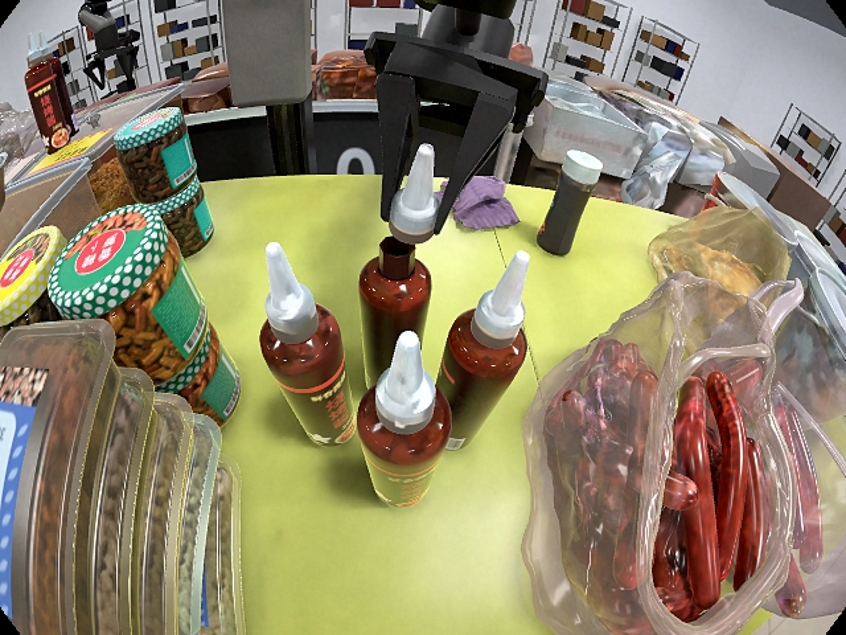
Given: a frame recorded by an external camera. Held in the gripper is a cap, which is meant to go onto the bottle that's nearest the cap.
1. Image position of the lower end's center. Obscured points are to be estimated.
(411, 226)
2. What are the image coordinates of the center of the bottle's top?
(397, 245)
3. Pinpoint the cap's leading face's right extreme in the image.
(435, 229)
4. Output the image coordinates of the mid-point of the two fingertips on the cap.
(409, 227)
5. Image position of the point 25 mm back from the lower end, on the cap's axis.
(417, 196)
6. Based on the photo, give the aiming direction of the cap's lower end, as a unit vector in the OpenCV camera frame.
[-0.14, 0.47, 0.87]
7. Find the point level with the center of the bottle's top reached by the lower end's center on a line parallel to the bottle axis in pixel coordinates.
(410, 243)
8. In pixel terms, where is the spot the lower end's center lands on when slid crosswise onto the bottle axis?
(398, 229)
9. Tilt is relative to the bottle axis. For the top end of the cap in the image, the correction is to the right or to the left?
left
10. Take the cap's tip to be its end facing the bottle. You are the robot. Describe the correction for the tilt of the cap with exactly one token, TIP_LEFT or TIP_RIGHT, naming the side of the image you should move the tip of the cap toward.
TIP_RIGHT
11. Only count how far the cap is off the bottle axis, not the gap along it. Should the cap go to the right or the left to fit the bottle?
It should go to the left.
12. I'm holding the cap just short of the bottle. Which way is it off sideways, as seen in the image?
Right.
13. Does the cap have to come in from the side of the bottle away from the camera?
Yes
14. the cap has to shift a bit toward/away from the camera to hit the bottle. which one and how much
toward, 3.4 mm
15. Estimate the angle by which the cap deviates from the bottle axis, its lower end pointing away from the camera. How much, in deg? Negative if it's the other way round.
10
